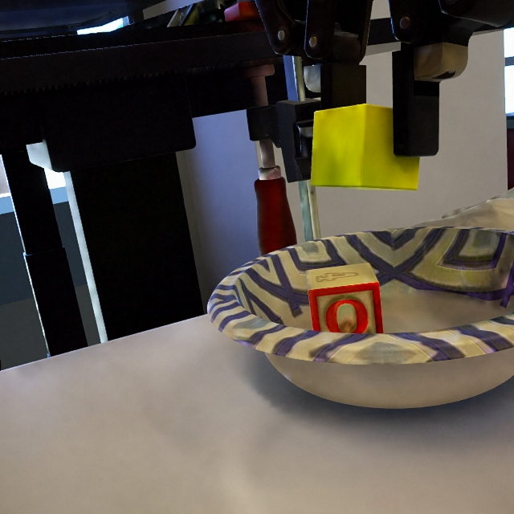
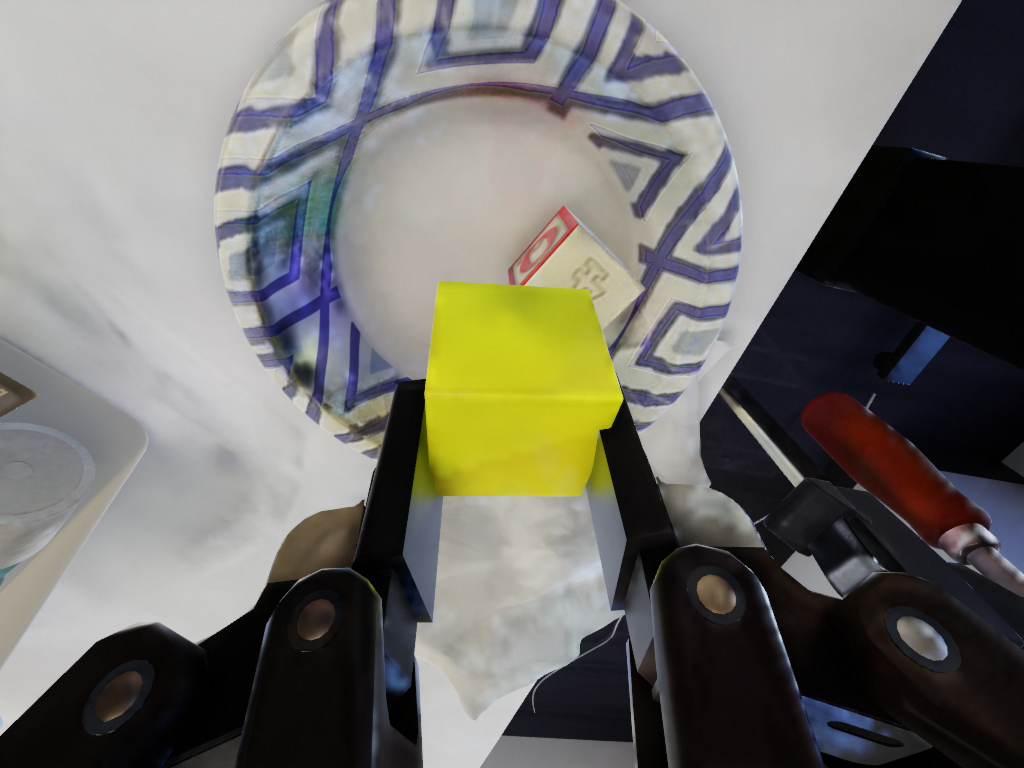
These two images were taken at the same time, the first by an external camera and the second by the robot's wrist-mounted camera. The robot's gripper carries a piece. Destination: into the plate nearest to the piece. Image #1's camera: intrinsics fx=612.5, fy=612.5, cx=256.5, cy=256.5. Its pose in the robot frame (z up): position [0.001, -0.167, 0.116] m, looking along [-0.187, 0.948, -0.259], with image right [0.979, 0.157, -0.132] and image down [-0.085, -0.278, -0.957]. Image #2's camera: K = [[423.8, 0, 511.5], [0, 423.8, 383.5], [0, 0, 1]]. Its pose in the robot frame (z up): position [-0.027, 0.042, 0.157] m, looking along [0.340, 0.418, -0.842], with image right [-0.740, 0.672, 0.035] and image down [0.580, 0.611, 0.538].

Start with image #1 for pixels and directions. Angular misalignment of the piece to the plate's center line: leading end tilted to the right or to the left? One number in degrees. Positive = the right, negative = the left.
-8
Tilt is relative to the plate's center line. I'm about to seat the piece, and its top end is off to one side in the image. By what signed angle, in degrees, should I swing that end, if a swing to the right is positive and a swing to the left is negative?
-8°
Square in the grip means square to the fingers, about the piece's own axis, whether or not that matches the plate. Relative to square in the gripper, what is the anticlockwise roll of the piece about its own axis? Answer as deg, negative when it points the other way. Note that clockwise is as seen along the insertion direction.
-8
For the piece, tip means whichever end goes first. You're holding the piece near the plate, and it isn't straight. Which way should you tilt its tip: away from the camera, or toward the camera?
away
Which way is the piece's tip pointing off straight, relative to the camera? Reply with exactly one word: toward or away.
toward
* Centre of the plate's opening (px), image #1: (391, 273)
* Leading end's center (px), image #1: (363, 188)
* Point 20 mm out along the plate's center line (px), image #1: (387, 225)
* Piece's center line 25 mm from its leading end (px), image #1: (366, 123)
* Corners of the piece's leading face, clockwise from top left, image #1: (309, 186), (360, 187), (418, 190), (365, 189)
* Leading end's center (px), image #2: (508, 341)
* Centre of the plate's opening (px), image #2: (486, 306)
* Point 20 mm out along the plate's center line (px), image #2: (485, 336)
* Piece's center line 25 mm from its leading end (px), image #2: (515, 433)
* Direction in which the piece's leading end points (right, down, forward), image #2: [-0.06, -0.72, 0.69]
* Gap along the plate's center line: 36.0 mm
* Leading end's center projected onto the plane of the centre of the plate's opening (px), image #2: (504, 285)
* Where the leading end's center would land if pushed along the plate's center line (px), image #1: (370, 275)
